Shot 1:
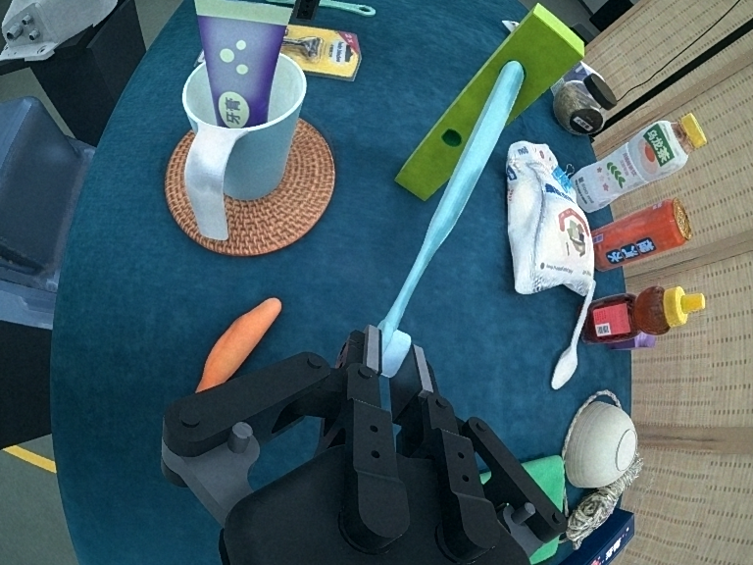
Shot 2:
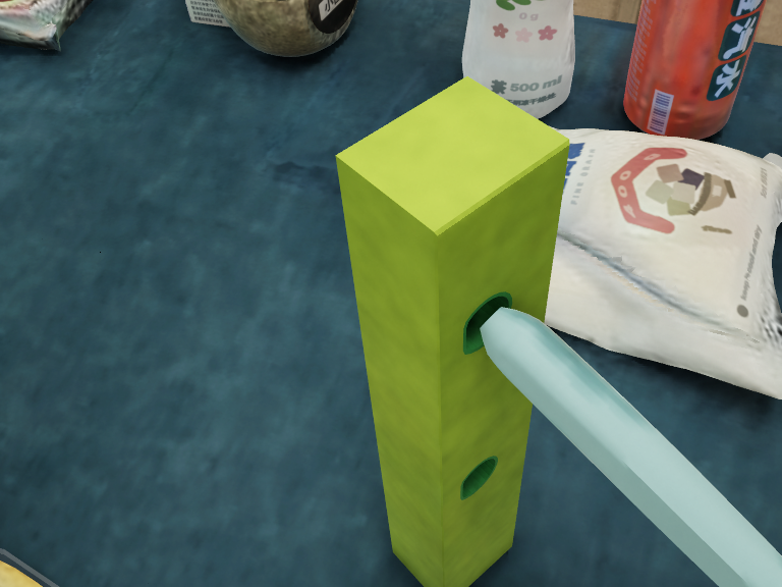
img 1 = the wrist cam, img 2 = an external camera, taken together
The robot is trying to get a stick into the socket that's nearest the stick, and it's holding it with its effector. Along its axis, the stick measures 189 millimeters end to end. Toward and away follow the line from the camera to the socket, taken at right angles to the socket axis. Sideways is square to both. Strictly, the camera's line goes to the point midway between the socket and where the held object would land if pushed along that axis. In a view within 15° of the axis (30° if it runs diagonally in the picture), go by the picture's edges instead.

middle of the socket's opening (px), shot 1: x=512, y=72
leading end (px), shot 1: x=515, y=64
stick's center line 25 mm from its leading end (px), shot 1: x=503, y=93
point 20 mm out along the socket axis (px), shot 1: x=506, y=85
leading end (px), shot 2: x=490, y=317
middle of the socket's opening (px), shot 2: x=485, y=323
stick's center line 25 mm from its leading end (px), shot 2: x=574, y=400
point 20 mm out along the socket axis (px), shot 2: x=551, y=377
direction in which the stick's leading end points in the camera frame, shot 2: [-0.70, -0.70, 0.14]
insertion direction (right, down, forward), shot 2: [-0.65, -0.56, 0.51]
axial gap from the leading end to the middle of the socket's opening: 3 mm
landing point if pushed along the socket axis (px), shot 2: x=479, y=308
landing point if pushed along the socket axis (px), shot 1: x=516, y=62
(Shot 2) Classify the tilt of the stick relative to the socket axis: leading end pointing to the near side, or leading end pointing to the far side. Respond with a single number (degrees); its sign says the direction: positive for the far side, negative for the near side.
-22
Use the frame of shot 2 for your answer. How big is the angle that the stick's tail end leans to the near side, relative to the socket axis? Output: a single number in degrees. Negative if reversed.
-22
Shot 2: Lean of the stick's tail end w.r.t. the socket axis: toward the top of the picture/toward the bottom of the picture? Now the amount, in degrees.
down, 5°
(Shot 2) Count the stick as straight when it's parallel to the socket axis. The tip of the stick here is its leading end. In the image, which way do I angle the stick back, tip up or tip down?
Tip down
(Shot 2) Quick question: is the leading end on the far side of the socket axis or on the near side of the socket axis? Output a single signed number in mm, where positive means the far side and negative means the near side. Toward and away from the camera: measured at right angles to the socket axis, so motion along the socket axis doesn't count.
-7
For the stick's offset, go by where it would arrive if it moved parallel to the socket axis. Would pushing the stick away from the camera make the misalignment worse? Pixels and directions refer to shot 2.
No
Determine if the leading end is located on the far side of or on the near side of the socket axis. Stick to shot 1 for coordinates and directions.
near side
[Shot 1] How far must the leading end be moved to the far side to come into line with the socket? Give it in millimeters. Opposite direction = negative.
8
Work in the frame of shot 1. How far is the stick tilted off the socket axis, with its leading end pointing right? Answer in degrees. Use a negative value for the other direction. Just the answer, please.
0
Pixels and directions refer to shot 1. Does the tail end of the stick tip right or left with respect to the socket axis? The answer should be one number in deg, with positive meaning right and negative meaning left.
0
